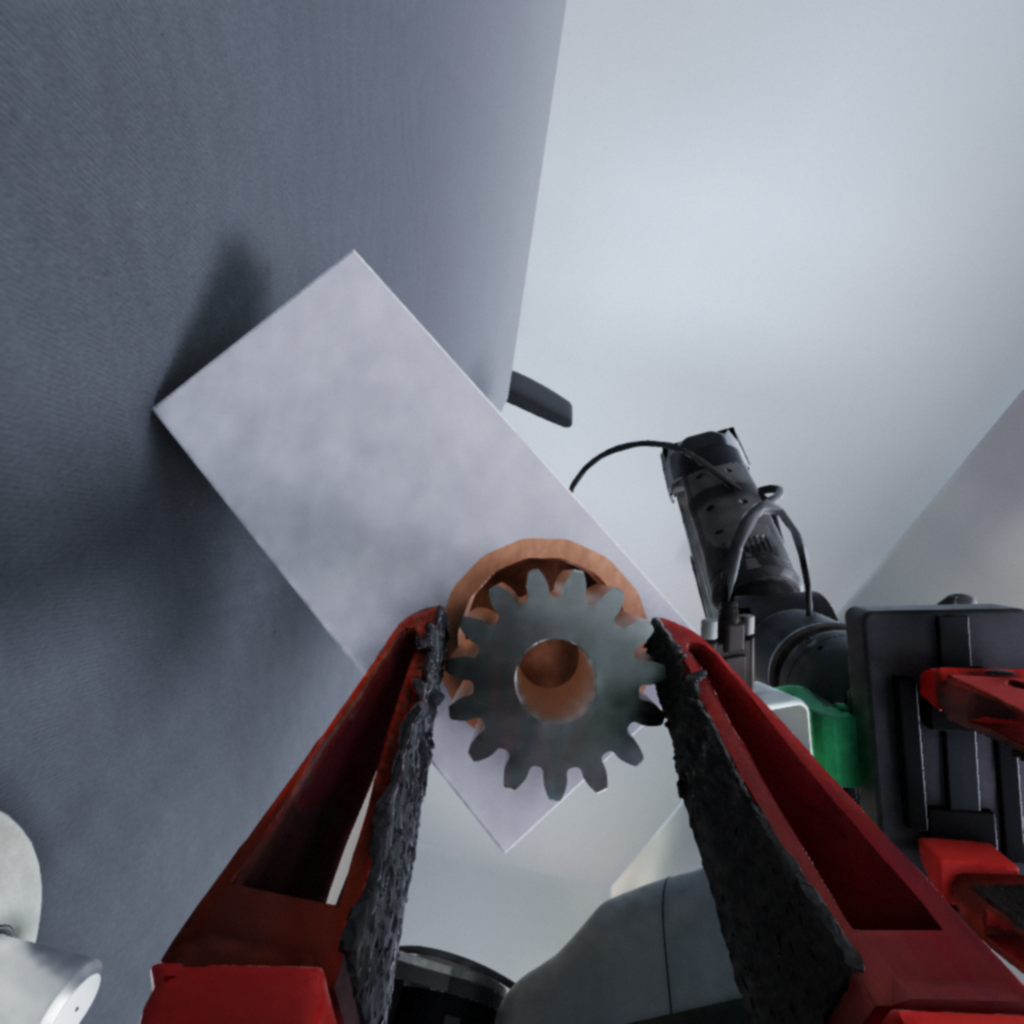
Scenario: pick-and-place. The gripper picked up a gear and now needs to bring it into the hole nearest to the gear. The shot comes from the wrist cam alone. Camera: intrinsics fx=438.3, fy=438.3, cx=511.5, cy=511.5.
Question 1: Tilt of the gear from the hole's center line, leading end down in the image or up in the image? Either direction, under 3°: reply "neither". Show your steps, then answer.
Leading end at [548, 655]
20 mm back along its center line: [553, 674]
If it were straight, that would be at [554, 676]
The difference has a component of 2.7 px up in the image
At about 5.15 px/mm, that's 2.7 / 5.15 = 0.5 mm
Its rear end leans asin(0.5 / 20) = 1° that way, so its leading end points down in the image
=> neither

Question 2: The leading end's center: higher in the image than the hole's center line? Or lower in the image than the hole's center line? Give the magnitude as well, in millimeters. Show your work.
Leading end at [548, 655], hole at [544, 644]
Gap along the axis ≈ 1.8 mm
Pushed straight in, it lands at [547, 654]
Its miss has a component of 9.5 px down in the image
Scale that way ≈ 4.1 px/mm
Offset = 9.5 / 4.1 = 2.3 mm
=> 2.3 mm lower

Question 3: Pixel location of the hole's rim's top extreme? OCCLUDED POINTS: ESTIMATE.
[543, 556]

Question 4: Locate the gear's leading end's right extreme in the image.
[634, 656]

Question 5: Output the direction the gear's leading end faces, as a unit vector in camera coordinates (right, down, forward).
[0.02, 0.14, 0.99]

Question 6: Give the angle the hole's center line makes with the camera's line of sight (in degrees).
11

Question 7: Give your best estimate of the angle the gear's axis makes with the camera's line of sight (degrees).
11

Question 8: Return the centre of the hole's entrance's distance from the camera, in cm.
11.5 cm
